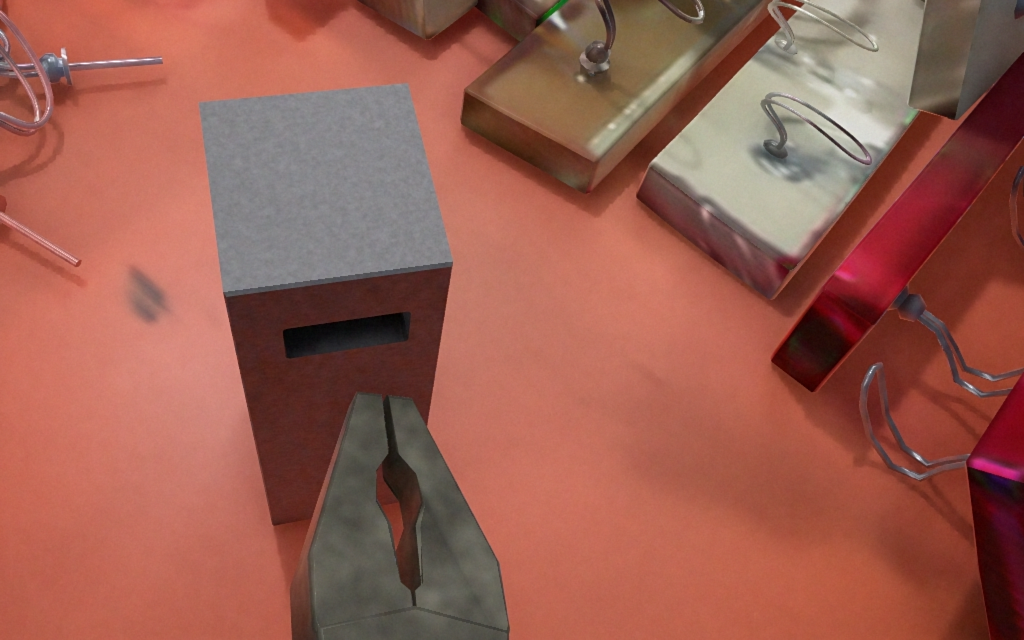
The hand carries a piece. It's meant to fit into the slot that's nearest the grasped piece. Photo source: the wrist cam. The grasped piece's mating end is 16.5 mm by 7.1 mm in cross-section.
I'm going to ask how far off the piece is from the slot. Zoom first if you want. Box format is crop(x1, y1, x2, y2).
crop(110, 220, 530, 640)
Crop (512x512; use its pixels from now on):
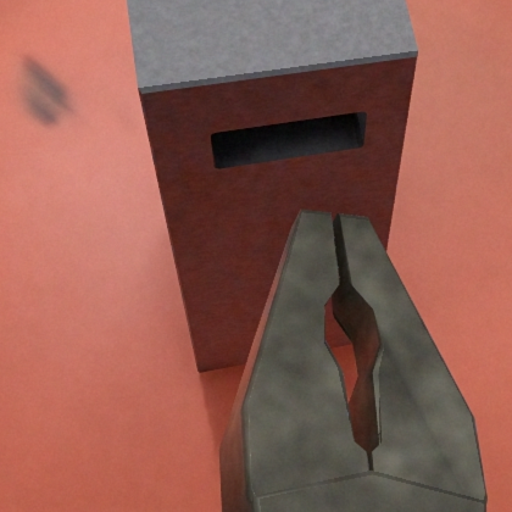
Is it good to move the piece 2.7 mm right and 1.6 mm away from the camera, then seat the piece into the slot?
No. That move goes the wrong way. Tilt the piece's back end 5° right and 11° away from the camera, pivoting on its leading end. Twist it 18° counterclockwise, as seen from its back end. Shift the piece 2.7 mm left and 1.6 mm away from the camera. Then slide it straight in.
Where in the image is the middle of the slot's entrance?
(289, 140)
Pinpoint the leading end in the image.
(329, 222)
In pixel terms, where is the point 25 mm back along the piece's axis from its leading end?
(346, 417)
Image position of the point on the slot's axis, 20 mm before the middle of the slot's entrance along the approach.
(318, 291)
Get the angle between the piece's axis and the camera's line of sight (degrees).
55°
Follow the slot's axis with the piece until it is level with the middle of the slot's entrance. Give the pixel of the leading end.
(310, 130)
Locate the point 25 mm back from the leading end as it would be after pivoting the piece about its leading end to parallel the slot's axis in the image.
(370, 430)
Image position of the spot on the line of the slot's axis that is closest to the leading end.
(307, 232)
